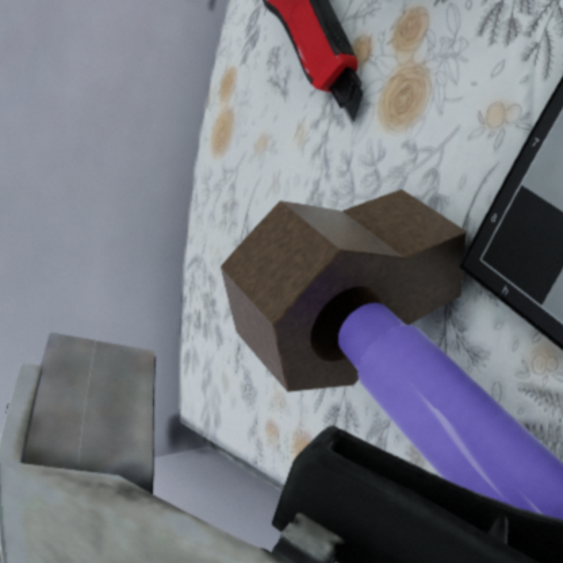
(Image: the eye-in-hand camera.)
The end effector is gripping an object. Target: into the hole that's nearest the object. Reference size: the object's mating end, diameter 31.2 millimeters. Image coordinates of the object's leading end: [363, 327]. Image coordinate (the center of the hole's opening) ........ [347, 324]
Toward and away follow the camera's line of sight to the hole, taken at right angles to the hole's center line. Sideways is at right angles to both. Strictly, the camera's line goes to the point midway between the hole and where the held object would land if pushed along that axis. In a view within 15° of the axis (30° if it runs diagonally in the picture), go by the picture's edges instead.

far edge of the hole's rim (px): [366, 342]
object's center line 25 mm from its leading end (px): [398, 364]
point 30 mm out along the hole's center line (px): [391, 365]
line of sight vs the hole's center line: 50°
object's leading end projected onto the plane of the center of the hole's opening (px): [353, 318]

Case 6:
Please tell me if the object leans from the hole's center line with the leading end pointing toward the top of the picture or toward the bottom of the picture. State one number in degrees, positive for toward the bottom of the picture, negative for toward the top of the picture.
-4

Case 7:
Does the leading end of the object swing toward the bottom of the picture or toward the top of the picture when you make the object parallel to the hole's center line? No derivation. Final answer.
down

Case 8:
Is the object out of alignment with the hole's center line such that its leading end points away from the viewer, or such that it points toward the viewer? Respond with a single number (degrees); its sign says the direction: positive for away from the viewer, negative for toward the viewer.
0

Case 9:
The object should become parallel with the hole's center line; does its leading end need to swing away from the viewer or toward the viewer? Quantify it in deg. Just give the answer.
0°
